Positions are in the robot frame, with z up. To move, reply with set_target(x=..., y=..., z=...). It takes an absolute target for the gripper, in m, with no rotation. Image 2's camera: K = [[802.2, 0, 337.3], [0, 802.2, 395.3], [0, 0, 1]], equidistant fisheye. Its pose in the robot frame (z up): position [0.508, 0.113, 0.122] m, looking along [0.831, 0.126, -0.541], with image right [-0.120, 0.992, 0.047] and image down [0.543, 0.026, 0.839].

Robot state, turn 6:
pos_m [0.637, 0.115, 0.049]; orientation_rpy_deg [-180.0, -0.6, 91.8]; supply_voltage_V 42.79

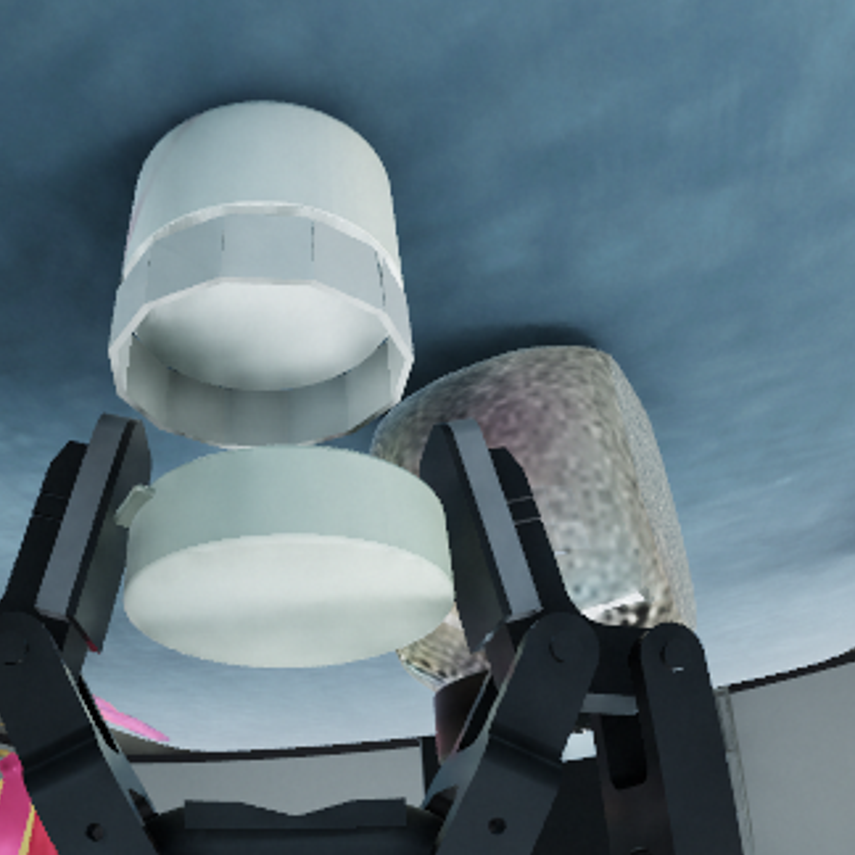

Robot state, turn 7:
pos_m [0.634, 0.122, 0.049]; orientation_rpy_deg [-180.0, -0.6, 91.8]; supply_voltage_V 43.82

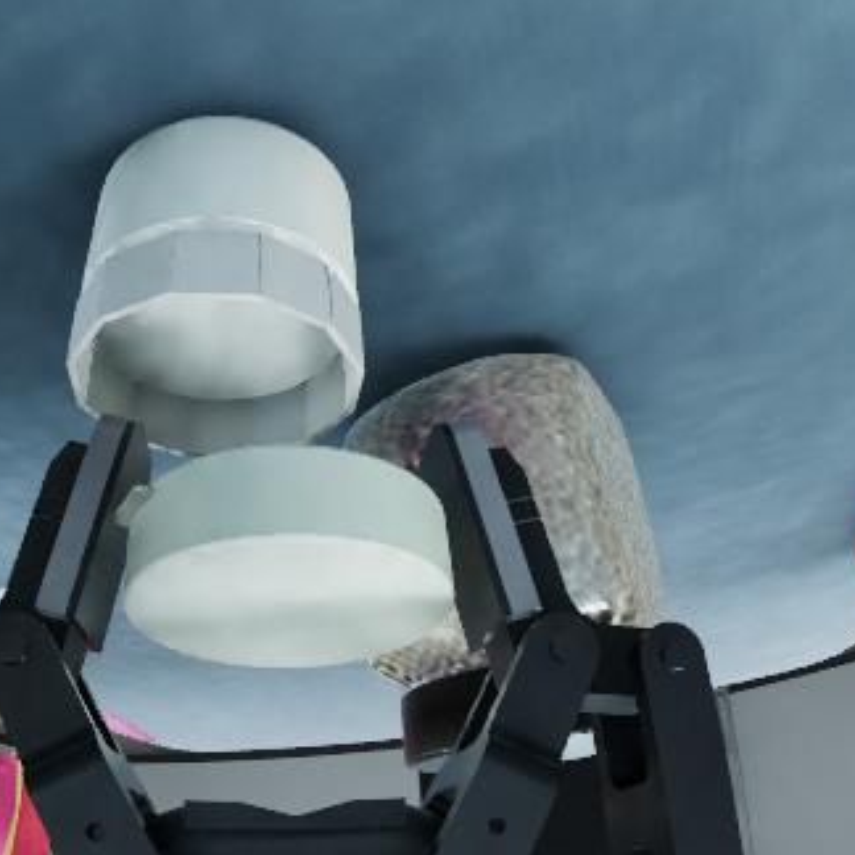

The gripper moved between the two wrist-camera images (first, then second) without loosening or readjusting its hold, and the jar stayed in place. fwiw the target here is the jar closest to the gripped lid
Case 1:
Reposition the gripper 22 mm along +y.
set_target(x=0.634, y=0.144, z=0.049)
